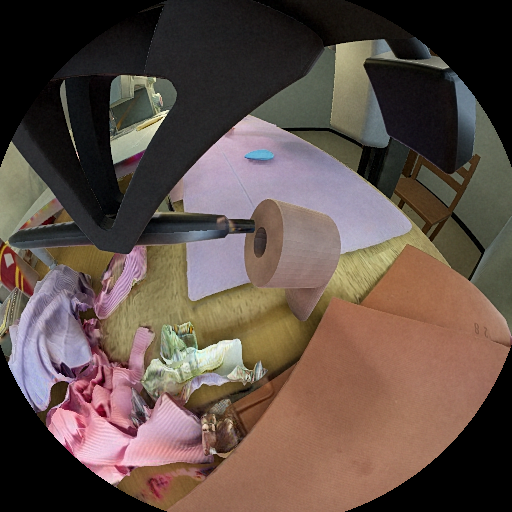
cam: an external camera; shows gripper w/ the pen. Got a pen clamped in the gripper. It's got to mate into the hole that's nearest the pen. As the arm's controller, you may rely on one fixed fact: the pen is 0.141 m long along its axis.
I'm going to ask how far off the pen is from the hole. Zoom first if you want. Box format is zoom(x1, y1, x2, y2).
zoom(150, 150, 300, 300)
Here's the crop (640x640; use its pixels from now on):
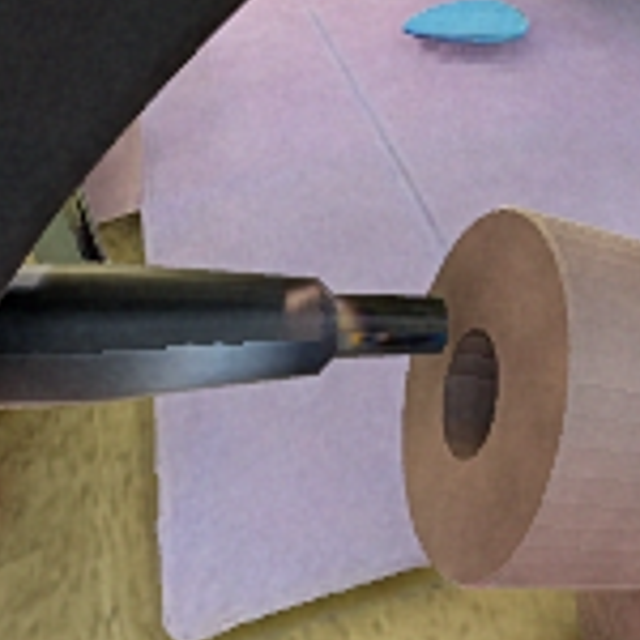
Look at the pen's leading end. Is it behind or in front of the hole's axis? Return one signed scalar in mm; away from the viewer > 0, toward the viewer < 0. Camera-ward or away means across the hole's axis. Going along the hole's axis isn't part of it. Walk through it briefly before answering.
Leading end at (440, 325), hole at (468, 394)
Gap along the axis ≈ 4.9 mm
Pushed straight in, it lands at (488, 333)
Its miss has a component of 10.7 px toward the viewer
Scale that way ≈ 4.33 px/mm
Offset = 10.7 / 4.33 = 2.5 mm
Answer: -2.5
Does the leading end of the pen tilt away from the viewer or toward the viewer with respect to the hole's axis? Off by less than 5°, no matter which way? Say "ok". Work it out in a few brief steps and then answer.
If it were straight, the pen would be seen about 68° from end-on
It's seen about 75° from end-on
Its rear end leans 75 - 68 = 7° away from the viewer, so its leading end points toward the viewer
Answer: toward
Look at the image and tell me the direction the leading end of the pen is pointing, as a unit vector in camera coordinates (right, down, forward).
[0.96, -0.03, 0.27]
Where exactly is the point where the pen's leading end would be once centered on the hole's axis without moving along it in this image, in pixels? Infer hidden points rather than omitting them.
(421, 388)
